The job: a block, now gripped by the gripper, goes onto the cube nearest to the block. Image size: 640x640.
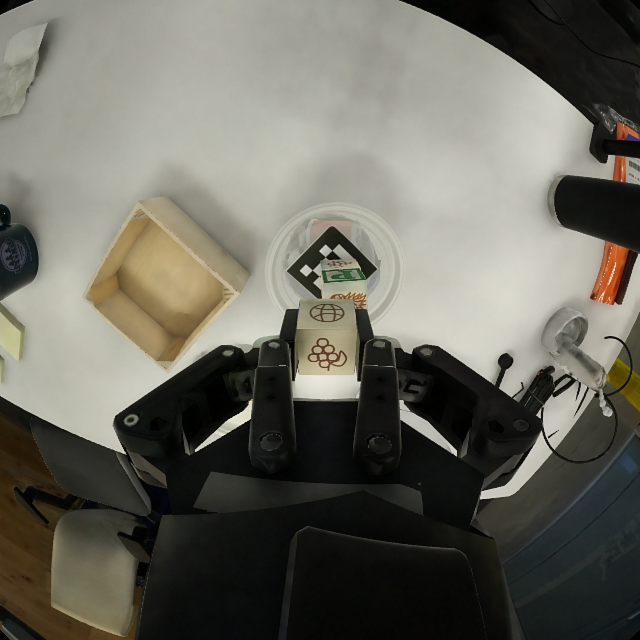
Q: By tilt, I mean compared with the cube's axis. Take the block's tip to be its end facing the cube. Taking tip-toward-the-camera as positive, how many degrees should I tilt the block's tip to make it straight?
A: -6.8 degrees
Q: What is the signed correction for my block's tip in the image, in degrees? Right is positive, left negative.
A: -5.3°
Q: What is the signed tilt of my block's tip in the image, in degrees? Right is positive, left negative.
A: 5.3°
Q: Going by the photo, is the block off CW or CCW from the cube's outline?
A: It's off 3.7° CW.
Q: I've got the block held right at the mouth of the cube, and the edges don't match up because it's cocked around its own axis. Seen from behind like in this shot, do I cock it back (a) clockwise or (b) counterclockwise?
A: b
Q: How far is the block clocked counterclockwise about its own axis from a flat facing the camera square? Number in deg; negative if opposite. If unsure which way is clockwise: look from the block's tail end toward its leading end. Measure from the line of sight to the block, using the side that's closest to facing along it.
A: -1.0
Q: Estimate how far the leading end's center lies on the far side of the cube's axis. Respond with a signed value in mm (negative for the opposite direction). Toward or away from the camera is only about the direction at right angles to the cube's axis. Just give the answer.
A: -5.3
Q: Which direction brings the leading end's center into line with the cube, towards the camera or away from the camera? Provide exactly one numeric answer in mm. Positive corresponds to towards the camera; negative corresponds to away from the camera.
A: -5.3
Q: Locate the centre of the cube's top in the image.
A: [346, 302]
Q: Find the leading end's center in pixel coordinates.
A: [326, 321]
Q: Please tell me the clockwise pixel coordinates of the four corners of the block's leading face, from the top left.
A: [299, 298], [353, 298], [350, 341], [301, 341]
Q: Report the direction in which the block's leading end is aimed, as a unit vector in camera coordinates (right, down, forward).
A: [0.01, -0.55, 0.84]
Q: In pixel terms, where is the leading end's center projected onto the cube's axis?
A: [353, 322]
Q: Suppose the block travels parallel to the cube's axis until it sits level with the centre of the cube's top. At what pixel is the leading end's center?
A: [323, 300]
